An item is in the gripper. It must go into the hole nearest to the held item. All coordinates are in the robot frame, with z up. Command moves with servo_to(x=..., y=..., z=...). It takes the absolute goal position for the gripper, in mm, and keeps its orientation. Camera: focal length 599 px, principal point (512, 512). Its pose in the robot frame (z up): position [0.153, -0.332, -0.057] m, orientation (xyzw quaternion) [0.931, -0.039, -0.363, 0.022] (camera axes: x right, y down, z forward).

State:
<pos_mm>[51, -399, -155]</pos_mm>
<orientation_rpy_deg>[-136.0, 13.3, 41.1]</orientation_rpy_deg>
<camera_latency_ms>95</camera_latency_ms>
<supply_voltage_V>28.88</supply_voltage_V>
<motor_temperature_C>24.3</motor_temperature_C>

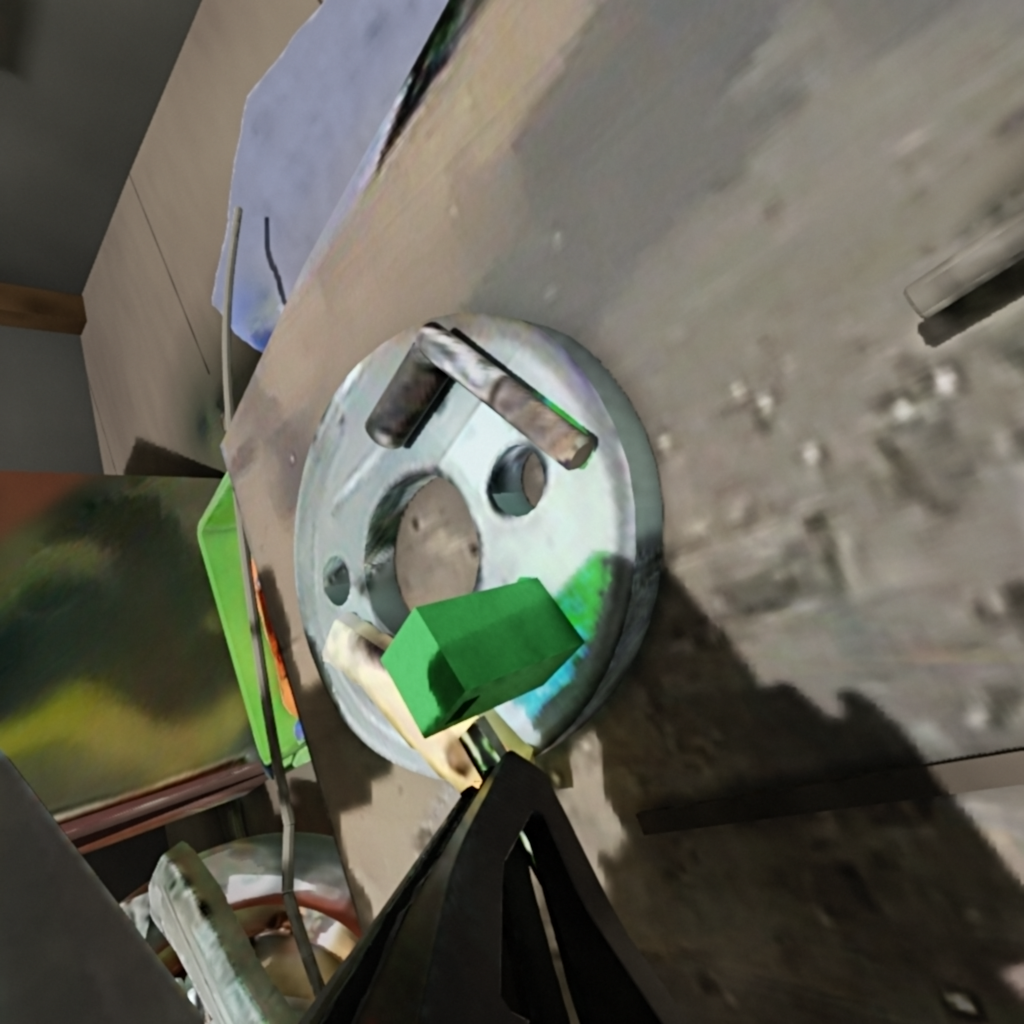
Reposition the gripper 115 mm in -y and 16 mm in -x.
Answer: servo_to(x=35, y=-514, z=-155)
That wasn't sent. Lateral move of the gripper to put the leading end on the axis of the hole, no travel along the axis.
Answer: servo_to(x=51, y=-399, z=-155)
